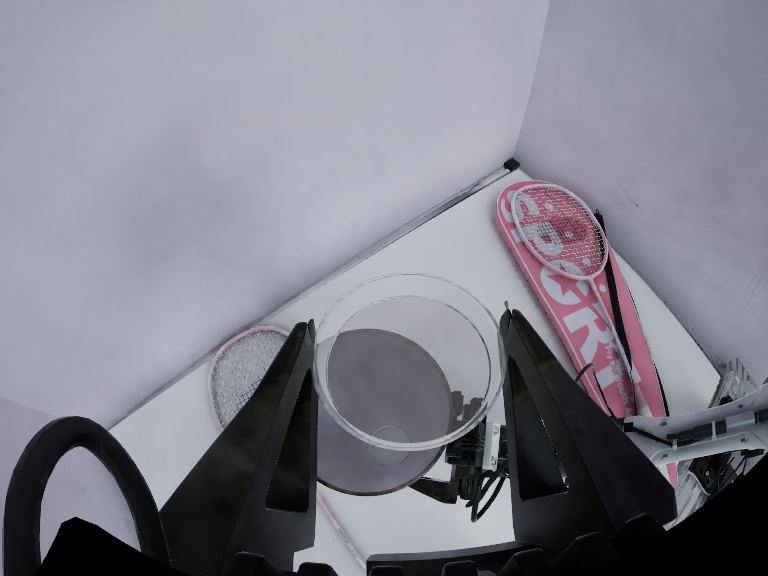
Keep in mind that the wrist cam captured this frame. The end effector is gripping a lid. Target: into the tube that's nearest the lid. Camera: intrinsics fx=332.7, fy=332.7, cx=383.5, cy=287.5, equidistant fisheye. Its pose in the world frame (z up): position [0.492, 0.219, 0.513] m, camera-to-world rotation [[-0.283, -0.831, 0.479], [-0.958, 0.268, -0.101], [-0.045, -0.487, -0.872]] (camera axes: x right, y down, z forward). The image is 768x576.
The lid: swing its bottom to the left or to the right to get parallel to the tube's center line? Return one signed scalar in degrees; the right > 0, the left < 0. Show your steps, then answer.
Bottom at (408, 365)
10 mm back along its center line: (408, 354)
If it were straight, that would be at (409, 357)
The difference has a component of 0.5 px to the left
At about 2.96 px/mm, that's 0.5 / 2.96 = 0.2 mm
Its rear end leans asin(0.2 / 10) = 1° that way, so its bottom points to the right
Answer: -1
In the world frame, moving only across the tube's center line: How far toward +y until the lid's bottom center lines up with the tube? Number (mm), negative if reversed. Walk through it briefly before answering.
Move to the right ≈ -16.1 mm, along [-0.28, -0.96, 0.00]
Move toward the bottom of the picture ≈ 15.4 mm, along [-0.96, 0.28, 0.00]
y: -16.1 × -0.96 + 15.4 × 0.28 = 19.8 mm
Answer: 19.8
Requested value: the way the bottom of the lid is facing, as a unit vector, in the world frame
[-0.11, 0.01, -0.99]
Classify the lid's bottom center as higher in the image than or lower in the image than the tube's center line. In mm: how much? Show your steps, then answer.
Bottom at (408, 365), tube at (365, 409)
Gap along the axis ≈ 4.7 mm
Pushed straight in, it lands at (408, 368)
Its miss has a component of 40.0 px toward the top of the picture
Scale that way ≈ 2.6 px/mm
Offset = 40.0 / 2.6 = 15.4 mm
Answer: 15.4 mm higher
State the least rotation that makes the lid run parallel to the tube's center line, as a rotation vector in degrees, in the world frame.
[-1, -6, 0]
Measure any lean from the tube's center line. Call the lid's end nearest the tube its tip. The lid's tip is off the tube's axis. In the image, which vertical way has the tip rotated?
Down
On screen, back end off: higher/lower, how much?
Higher, 6°
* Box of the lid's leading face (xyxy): [325, 296, 490, 448]
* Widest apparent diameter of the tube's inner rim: 165 px
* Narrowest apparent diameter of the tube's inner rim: 160 px
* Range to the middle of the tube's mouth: 12.5 cm
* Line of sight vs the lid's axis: 22°
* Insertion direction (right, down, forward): [0.04, 0.49, 0.87]
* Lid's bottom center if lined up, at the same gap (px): (363, 407)
